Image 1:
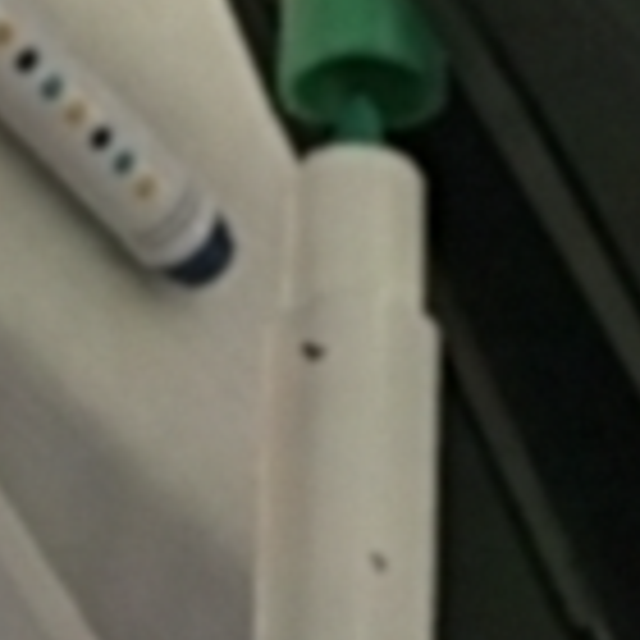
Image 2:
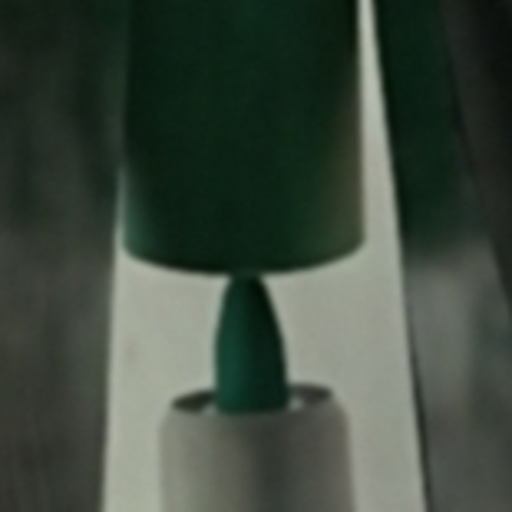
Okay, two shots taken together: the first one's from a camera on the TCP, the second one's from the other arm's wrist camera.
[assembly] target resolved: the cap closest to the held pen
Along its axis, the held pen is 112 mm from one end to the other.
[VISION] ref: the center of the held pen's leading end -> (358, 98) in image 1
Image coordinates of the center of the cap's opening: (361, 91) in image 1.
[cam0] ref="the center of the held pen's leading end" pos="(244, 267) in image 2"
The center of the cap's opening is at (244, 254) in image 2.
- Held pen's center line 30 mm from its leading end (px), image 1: (347, 478)
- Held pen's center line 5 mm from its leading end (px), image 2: (250, 375)
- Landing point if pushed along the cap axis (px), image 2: (244, 253)
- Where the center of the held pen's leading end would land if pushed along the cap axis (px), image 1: (359, 90)

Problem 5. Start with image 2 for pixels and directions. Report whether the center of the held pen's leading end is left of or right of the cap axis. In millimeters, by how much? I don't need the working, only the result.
0.0 mm
